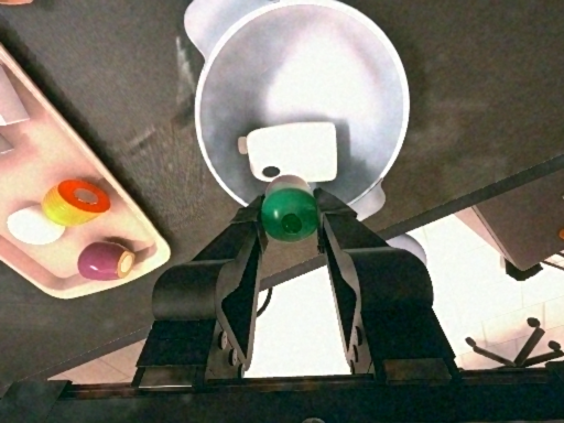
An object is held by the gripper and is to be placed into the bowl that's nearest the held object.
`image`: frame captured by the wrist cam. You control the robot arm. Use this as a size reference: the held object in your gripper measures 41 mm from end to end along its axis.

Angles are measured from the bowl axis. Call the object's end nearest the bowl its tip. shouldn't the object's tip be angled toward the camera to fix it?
yes
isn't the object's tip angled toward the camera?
no
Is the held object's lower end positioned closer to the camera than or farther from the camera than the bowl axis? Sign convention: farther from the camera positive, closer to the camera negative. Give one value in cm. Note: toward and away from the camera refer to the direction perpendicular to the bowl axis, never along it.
3.20
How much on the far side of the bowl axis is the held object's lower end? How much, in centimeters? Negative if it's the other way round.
3.20
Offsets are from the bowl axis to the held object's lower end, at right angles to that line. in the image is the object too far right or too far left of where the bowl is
too far left
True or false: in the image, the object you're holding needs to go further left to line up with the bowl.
False
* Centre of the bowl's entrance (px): x=302, y=131
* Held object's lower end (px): x=288, y=195
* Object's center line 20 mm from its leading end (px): x=289, y=210
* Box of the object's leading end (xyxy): [265, 173, 310, 216]
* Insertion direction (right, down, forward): [-0.03, -0.51, 0.86]
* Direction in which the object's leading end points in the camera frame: [-0.01, -0.43, 0.90]
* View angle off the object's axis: 22°
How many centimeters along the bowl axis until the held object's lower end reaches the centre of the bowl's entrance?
Unclear when looking along the axis: probably 0.00 to 1.60 cm. A look from the side would help.
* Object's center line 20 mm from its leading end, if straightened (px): x=290, y=212
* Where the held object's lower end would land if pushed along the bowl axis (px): x=287, y=187
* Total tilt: 5°
